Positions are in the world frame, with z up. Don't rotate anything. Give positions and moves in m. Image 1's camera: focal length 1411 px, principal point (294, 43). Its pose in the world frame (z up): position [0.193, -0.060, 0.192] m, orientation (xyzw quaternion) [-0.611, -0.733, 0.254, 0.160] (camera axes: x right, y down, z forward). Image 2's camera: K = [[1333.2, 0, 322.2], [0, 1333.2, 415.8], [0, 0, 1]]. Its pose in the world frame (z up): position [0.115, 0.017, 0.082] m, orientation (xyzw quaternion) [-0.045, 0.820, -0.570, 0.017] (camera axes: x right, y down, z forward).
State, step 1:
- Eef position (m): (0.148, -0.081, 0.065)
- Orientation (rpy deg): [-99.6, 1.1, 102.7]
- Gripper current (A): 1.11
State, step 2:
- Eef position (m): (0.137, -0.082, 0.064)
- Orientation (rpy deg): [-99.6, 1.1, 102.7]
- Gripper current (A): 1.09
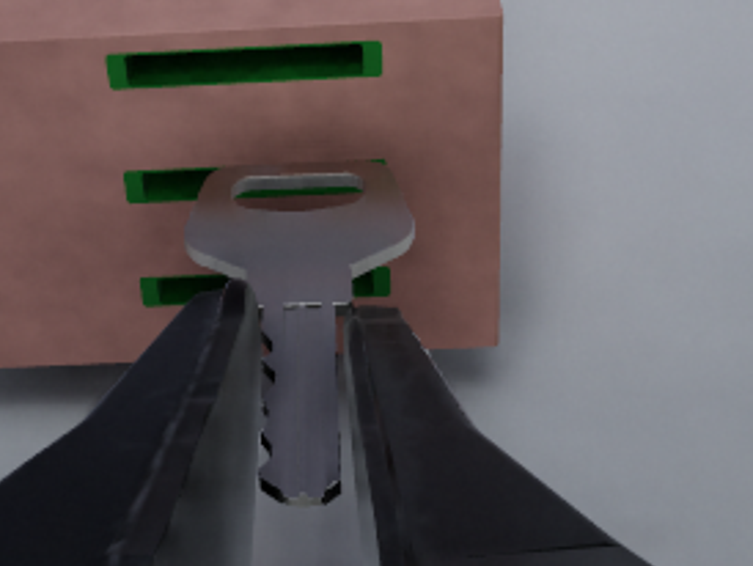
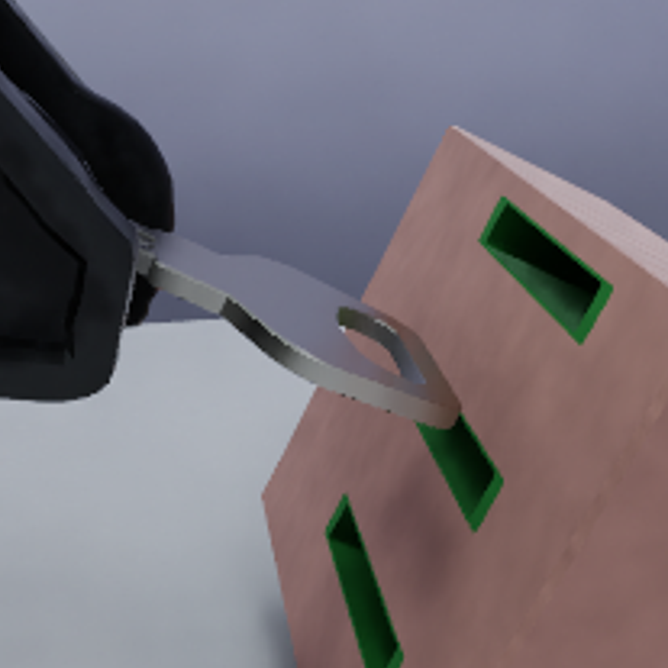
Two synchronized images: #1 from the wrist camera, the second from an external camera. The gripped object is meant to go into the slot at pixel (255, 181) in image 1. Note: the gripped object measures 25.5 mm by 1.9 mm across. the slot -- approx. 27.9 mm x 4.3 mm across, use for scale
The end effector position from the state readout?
(0.137, -0.082, 0.064)
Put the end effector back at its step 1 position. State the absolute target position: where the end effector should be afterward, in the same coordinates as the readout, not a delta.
(0.148, -0.081, 0.065)
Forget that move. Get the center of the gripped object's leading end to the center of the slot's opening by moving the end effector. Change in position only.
(-0.001, -0.006, -0.007)
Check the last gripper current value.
1.09 A
